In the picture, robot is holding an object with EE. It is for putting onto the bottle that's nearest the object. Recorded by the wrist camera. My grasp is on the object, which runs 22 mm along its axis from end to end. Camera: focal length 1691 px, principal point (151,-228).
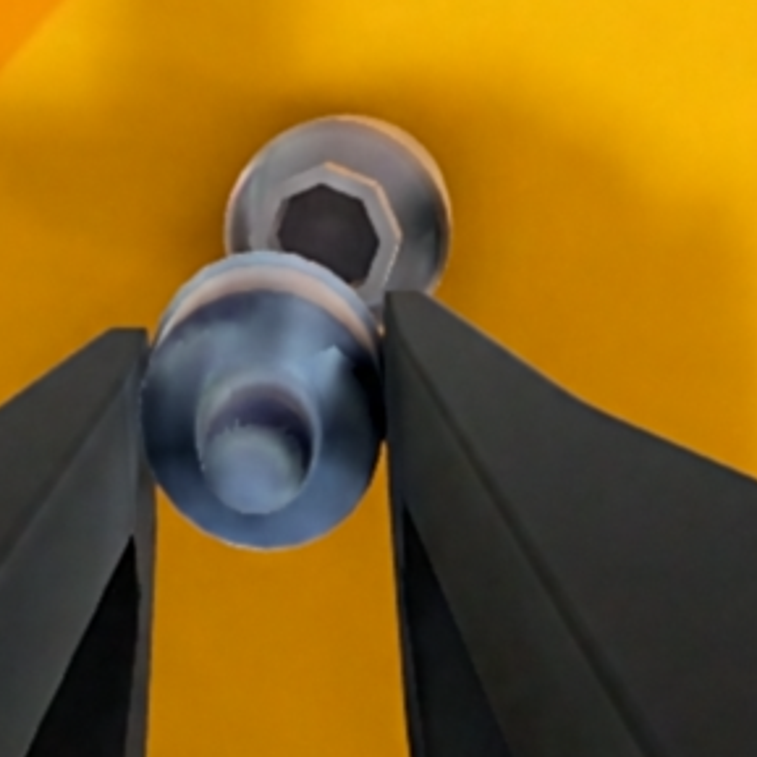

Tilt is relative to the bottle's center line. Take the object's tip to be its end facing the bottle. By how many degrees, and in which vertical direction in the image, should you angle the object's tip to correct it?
4° down
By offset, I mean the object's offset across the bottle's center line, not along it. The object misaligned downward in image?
Yes
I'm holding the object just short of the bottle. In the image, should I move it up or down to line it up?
up
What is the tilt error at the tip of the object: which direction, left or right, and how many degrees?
Left, 5°
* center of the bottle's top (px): (323,241)
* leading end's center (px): (270,376)
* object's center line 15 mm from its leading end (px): (262,431)
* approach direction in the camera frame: [0.18, 0.19, 0.96]
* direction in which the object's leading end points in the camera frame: [0.10, 0.13, 0.99]
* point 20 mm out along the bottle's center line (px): (300,261)
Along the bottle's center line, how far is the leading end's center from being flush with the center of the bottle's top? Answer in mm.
Hard to tell from nearly end-on: about 18 to 34 mm. A side view would settle it.
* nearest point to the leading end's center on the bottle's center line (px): (287,272)
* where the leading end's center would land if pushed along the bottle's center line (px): (310,324)
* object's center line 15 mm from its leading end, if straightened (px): (241,414)
